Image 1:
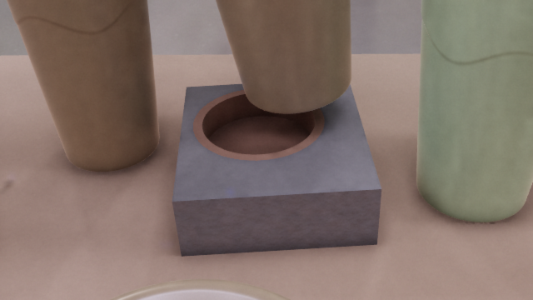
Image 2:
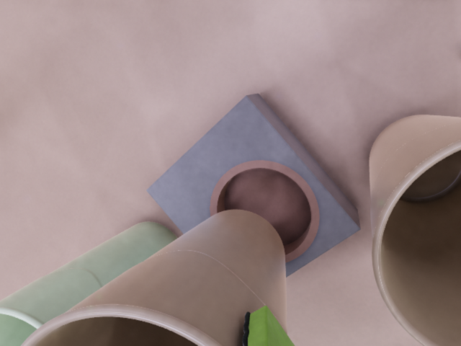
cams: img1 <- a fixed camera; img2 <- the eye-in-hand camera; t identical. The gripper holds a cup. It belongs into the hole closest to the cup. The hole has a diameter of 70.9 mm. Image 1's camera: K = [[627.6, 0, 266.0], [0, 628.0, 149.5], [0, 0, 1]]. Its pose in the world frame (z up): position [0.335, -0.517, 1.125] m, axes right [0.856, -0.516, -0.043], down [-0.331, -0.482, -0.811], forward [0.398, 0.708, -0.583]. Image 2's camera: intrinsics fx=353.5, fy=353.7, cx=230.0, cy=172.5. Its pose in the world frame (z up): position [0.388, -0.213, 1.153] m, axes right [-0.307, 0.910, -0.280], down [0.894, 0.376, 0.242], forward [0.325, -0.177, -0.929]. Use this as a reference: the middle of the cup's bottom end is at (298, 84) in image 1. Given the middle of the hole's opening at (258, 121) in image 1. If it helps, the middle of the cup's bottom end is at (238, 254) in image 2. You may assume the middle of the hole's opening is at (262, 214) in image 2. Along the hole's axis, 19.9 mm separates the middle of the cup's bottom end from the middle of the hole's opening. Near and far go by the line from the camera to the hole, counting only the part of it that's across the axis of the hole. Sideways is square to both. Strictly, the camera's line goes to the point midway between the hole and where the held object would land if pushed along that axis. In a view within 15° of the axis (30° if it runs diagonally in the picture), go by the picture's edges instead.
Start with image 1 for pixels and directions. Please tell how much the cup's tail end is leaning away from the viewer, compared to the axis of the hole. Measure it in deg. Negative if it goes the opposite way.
-2
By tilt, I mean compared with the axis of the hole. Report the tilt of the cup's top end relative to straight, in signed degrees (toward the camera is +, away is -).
+2°
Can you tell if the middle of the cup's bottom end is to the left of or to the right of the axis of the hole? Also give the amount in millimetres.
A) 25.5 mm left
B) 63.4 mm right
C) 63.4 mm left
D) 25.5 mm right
D
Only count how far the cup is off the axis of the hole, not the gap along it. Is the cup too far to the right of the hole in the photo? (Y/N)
Y
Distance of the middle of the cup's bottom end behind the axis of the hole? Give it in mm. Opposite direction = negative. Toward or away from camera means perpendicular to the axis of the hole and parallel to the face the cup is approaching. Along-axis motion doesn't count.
10.0
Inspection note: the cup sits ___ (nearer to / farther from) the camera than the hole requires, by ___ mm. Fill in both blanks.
Farther from, 10.0 mm
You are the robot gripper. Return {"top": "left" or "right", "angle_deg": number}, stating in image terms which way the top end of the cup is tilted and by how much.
{"top": "left", "angle_deg": 7}
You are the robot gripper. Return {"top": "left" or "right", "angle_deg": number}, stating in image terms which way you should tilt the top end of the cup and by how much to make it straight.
{"top": "right", "angle_deg": 7}
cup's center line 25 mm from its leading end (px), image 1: (292, 48)
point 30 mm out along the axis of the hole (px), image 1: (256, 79)
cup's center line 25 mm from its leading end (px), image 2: (231, 267)
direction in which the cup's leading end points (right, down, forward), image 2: [0.21, -0.14, 0.97]
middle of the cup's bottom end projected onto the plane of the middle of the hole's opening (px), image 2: (245, 242)
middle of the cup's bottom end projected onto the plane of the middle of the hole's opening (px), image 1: (298, 111)
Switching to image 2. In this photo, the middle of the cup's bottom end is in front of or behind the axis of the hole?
behind
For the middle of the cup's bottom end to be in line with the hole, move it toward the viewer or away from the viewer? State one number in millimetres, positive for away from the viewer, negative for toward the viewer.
-27.3
